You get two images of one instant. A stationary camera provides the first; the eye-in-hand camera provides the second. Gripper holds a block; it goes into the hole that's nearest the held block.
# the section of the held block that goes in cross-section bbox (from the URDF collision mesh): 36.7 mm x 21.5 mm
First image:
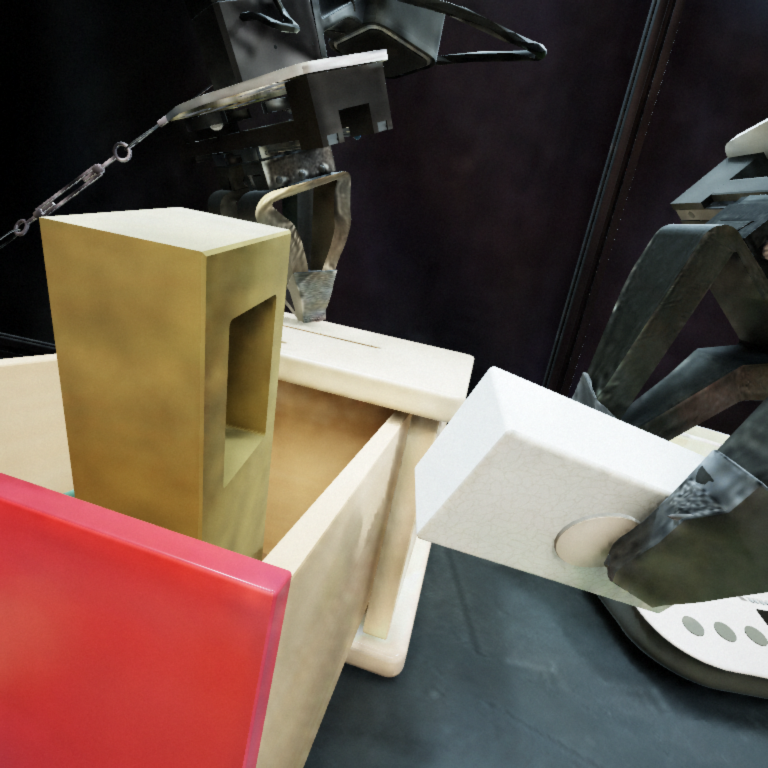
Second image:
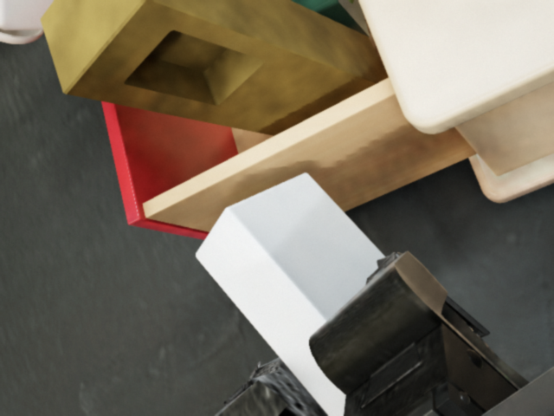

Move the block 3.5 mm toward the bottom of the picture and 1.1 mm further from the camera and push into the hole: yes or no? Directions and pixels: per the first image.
No. That move goes the wrong way. Swing the block's rear end 7° toward the top of the picture and 18° nearer to the camera, pivoting on its leading end. Turn it 11° clockwise, as seen from its rear end. Shift the block 3.5 mm toward the top of the picture and 1.1 mm further from the camera. Then push it straight in.

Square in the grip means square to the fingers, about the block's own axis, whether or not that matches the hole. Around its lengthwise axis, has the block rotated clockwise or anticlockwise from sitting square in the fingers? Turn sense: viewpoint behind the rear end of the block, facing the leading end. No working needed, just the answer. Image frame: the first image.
Anticlockwise
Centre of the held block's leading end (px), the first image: (452, 452)
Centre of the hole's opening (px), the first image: (250, 389)
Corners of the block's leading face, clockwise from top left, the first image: (491, 362), (509, 431), (414, 539), (412, 467)
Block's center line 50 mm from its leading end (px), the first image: (631, 518)
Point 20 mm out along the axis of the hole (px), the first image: (335, 408)
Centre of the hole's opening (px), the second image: (197, 71)
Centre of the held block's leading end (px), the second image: (251, 211)
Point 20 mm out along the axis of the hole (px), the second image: (219, 125)
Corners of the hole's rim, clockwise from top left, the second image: (171, 29), (266, 61), (218, 105), (122, 83)
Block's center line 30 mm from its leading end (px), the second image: (322, 290)
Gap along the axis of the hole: 47.5 mm
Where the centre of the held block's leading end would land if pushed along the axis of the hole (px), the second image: (198, 78)
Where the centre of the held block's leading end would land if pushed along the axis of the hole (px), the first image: (245, 403)

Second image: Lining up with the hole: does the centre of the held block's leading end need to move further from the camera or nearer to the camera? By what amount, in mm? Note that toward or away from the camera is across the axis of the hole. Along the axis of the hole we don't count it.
Nearer, 3.7 mm

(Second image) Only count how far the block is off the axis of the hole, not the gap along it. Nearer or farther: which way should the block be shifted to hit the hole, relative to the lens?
Nearer
